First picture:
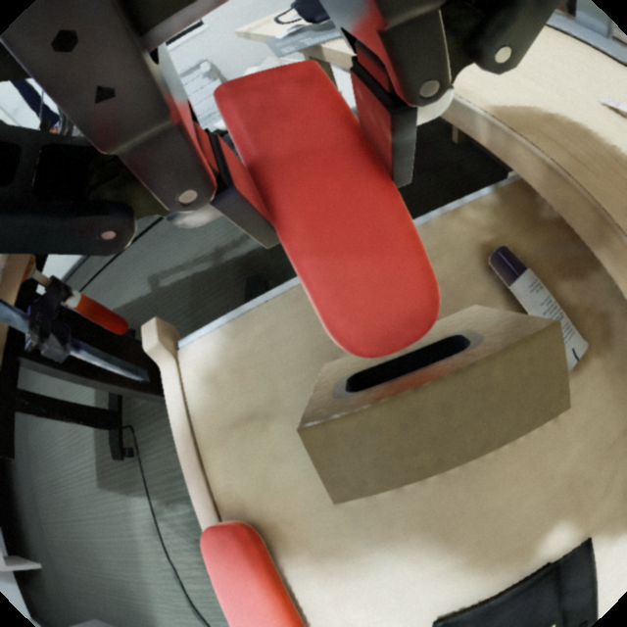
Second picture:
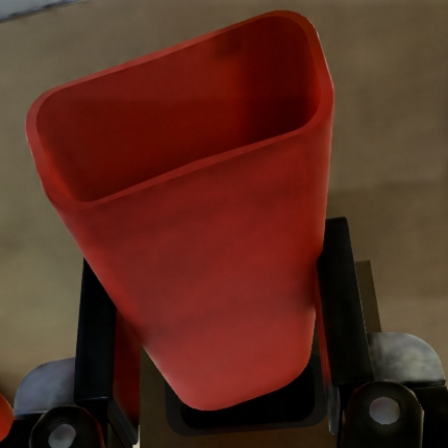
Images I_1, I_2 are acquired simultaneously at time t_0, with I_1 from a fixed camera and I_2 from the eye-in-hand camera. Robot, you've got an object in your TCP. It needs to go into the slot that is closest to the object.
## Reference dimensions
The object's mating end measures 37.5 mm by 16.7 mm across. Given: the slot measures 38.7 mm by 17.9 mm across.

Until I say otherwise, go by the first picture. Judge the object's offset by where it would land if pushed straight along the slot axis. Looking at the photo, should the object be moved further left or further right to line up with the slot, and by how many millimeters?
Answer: Further right, 0.8 mm

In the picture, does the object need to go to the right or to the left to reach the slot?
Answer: It needs to go to the right.

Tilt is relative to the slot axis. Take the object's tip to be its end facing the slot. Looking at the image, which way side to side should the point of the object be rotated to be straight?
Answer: Left

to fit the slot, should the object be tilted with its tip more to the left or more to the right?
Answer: left

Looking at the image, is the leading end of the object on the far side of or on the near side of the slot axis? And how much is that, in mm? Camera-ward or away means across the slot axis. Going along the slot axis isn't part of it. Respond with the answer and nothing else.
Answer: 3.5 mm to the far side

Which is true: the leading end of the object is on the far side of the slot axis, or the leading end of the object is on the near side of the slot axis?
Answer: far side

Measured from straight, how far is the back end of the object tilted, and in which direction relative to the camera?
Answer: 3°, away from the camera

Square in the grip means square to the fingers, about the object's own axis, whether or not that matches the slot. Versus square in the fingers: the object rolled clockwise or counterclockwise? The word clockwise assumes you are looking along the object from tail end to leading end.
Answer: counterclockwise

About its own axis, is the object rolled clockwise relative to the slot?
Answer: no
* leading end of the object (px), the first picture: x=399, y=346
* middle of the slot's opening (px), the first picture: x=408, y=362
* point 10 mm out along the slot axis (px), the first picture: x=397, y=330
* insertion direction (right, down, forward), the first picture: [0.37, 0.93, 0.03]
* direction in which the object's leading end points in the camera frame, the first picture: [0.40, 0.91, -0.03]
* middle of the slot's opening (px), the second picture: x=247, y=393
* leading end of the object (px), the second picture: x=244, y=377
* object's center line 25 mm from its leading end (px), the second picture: x=235, y=342
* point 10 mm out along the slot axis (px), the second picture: x=246, y=383
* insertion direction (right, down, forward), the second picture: [0.09, 0.35, 0.93]
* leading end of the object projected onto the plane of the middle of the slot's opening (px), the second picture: x=244, y=382
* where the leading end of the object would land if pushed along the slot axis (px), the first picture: x=404, y=359

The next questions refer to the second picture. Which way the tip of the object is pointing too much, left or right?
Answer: It points too much to the right.
